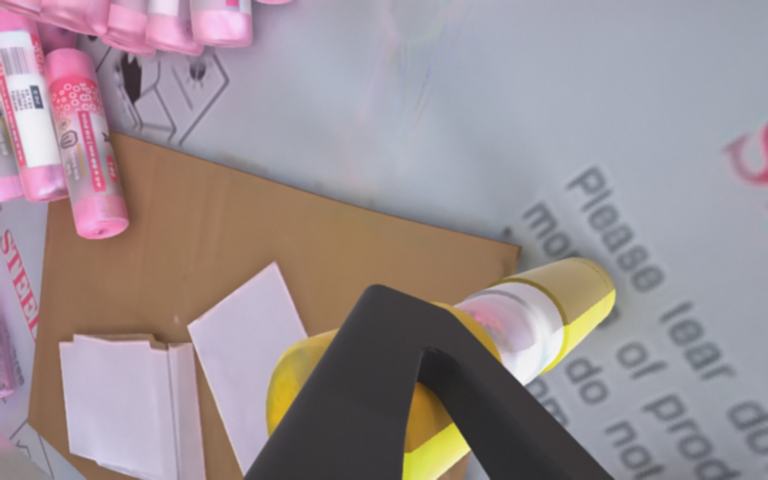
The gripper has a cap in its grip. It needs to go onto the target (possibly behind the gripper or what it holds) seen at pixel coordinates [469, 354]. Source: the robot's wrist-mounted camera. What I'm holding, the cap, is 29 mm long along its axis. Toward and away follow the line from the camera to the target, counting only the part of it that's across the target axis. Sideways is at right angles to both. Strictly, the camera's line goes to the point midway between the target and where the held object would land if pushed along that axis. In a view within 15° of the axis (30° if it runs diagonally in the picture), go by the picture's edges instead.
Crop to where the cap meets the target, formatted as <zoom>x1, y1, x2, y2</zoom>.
<zoom>310, 280, 510, 480</zoom>
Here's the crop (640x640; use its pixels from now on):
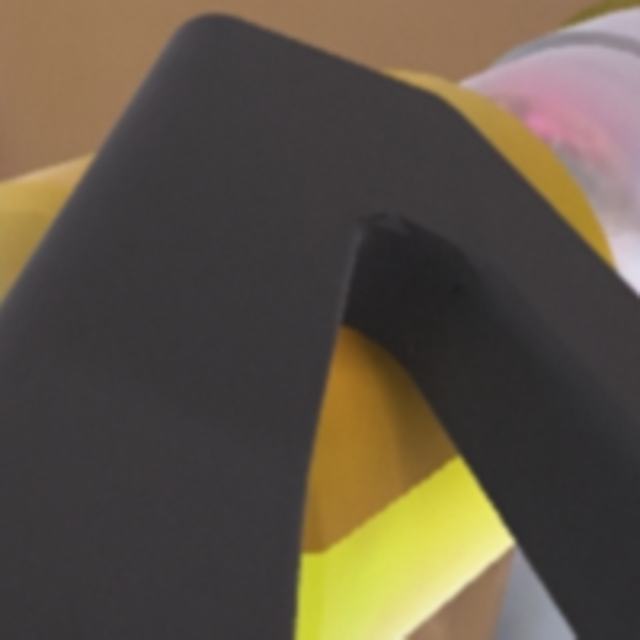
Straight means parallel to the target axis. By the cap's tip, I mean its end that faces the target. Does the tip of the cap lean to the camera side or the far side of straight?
It leans to the camera side, by 4°.
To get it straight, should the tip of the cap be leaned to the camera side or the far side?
Lean it 4° to the far side.
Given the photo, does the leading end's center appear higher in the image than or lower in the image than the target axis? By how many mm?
Lower, 0.2 mm
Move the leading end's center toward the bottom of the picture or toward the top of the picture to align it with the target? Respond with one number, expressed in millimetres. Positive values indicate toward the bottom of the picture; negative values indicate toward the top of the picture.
-0.2
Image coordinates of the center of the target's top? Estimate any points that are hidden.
(510, 239)
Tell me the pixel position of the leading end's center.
(409, 301)
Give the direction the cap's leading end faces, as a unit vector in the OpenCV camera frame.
[0.59, -0.07, 0.80]
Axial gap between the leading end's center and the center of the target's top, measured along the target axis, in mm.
14.0 mm
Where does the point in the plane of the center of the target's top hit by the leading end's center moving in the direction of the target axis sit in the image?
(511, 242)
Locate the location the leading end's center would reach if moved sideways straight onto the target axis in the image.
(408, 298)
